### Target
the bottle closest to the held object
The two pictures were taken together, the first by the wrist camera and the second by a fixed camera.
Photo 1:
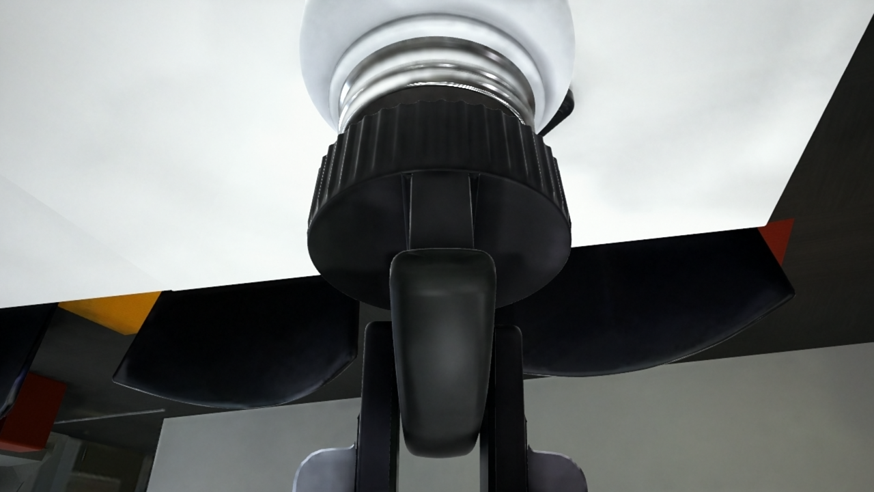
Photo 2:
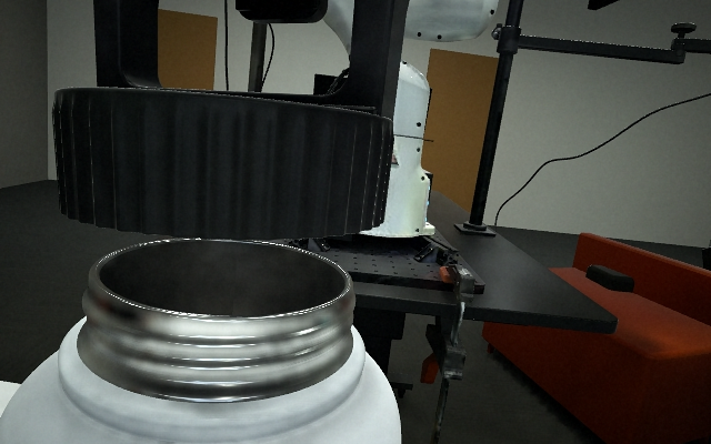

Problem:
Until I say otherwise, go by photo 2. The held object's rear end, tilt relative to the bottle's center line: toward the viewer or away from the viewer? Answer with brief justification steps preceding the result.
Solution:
If it were straight, the held object would be seen about 79° from end-on
It's seen about 82° from end-on
Its rear end leans 82 - 79 = 3° away from the viewer, so its leading end points toward the viewer
=> away

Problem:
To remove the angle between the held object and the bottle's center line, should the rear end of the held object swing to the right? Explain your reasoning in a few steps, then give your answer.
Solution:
Leading end at (236, 209)
30 mm back along its center line: (240, 73)
If it were straight, that would be at (247, 73)
The difference has a component of 6.9 px to the left
At about 4.78 px/mm, that's 6.9 / 4.78 = 1.4 mm
Its rear end leans asin(1.4 / 30) = 3° that way, so its leading end points to the right
=> yes

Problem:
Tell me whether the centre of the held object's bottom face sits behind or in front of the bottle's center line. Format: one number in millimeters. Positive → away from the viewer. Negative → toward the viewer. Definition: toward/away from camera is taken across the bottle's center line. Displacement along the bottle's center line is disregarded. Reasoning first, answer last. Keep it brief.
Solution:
Photo 2: leading end at (236, 209), bottle at (230, 267)
Photo 1: leading end at (438, 191), bottle at (435, 155)
Let g be the gap along the axis, d the offset away from photo 2's camera, and s the offset to the right in photo 2
s ≈ 0.1 mm
In photo 2 it looks 13.2 mm out along the axis: 0.95 g + 0.3 d = 13.2
In photo 1 it looks 1.0 mm across the axis (right is positive): 0.86 d + 0.51 s = 1.0
Solving: g = 13.5 mm, d = 1.1 mm
=> 1.1
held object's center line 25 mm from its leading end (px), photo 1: (439, 265)
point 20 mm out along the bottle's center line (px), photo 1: (435, 211)
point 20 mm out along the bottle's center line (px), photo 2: (237, 182)
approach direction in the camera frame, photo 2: [-0.13, 0.97, 0.19]
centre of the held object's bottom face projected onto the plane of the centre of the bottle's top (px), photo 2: (231, 266)
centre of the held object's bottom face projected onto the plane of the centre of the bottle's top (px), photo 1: (439, 154)
